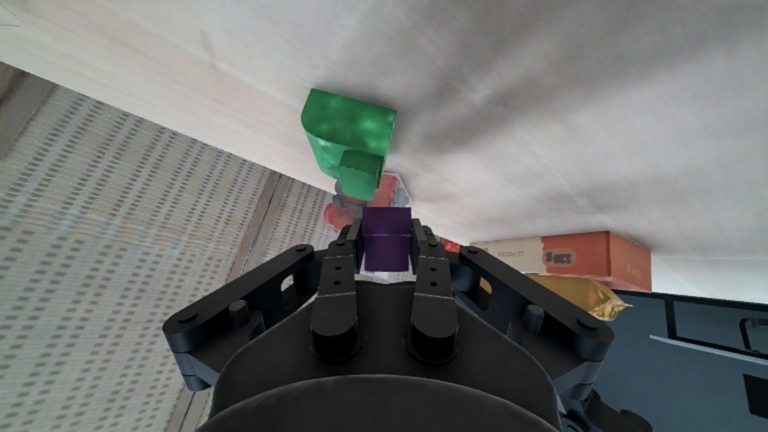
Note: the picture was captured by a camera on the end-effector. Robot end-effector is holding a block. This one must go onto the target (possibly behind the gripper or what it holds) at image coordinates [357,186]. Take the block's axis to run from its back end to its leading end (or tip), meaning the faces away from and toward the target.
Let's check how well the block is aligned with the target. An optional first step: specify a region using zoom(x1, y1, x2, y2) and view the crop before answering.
zoom(300, 140, 500, 340)
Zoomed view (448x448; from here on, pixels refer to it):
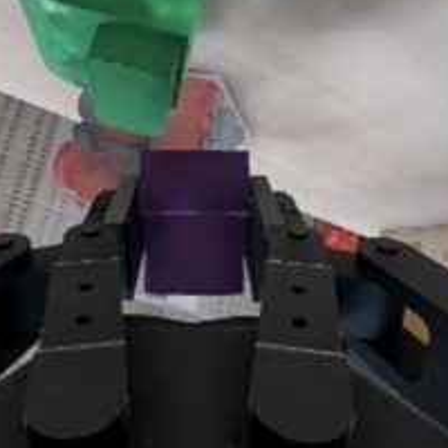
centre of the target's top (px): [127, 104]
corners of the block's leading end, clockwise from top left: [139, 149], [250, 150], [232, 183], [156, 182]
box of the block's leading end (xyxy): [139, 149, 250, 183]
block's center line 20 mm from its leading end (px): [194, 229]
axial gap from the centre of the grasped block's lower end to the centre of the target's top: 1.8 cm

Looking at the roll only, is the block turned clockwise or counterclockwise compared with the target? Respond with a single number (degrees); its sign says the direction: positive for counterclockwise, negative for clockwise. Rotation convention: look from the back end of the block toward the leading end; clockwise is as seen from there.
+5

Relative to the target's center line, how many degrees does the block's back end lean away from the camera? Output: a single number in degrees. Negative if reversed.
+5

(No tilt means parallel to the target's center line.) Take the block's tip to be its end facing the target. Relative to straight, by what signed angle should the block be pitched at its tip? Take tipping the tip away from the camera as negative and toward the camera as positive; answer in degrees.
-5°

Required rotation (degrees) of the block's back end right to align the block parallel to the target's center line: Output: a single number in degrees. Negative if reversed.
-14

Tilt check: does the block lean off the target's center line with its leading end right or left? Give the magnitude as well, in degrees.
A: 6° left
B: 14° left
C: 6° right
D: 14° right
B
